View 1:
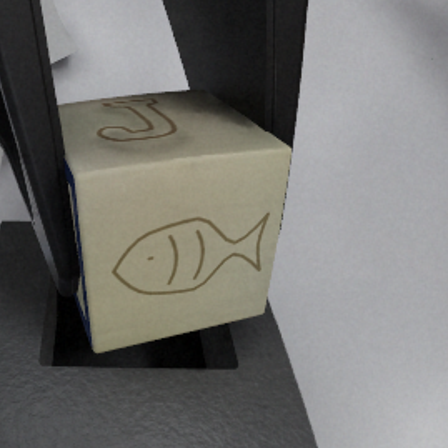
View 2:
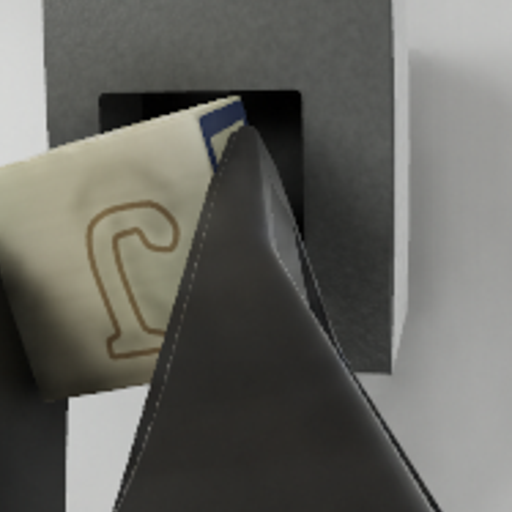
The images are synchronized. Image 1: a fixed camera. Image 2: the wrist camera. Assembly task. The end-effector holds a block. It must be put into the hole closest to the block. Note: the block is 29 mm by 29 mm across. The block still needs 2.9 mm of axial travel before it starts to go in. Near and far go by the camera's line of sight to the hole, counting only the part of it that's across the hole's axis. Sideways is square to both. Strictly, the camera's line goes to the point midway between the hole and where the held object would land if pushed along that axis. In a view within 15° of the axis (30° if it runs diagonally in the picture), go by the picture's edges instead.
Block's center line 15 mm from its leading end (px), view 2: [146, 240]
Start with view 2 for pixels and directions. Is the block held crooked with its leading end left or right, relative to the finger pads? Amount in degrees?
0.1 deg right
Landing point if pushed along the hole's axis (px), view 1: [152, 292]
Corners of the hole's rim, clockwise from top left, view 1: [54, 248], [209, 253], [239, 369], [38, 365]
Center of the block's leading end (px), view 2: [174, 216]
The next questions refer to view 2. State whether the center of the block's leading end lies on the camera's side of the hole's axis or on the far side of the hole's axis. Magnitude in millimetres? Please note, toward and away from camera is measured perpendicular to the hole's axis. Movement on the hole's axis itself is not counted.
3.9 mm to the far side
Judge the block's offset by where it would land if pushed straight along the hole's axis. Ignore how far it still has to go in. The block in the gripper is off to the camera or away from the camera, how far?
Away from the camera, 3.9 mm.
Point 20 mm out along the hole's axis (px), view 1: [146, 200]
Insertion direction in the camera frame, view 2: [0.29, -0.11, 0.95]
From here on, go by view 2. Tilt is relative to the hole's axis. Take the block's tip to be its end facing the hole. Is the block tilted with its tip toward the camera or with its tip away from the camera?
It's tilted 4.4° with its tip away from the camera.
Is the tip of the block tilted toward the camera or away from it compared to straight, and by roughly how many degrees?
Away from the camera, 4.4°
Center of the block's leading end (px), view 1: [154, 280]
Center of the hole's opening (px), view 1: [136, 301]
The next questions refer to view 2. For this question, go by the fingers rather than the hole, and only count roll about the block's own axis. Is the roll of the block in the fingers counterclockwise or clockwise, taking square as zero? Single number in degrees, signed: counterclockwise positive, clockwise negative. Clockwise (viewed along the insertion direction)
2.1
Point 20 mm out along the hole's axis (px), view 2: [151, 225]
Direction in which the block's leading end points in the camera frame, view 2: [0.20, -0.11, 0.97]
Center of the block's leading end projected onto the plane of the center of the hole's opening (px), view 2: [180, 212]
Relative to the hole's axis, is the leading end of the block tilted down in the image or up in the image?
Up
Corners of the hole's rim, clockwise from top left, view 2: [98, 92], [301, 89], [304, 303], [108, 291]
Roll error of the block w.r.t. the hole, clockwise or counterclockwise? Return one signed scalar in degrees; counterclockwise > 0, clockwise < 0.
14.7
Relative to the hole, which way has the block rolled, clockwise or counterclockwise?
Counterclockwise
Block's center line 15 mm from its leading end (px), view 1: [154, 205]
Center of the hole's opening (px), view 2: [199, 197]
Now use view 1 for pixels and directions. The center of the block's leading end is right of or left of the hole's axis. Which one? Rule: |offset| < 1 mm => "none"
Right
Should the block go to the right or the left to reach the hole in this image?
The left
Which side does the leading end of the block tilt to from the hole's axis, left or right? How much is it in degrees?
5.4 deg right
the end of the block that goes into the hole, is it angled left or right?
right
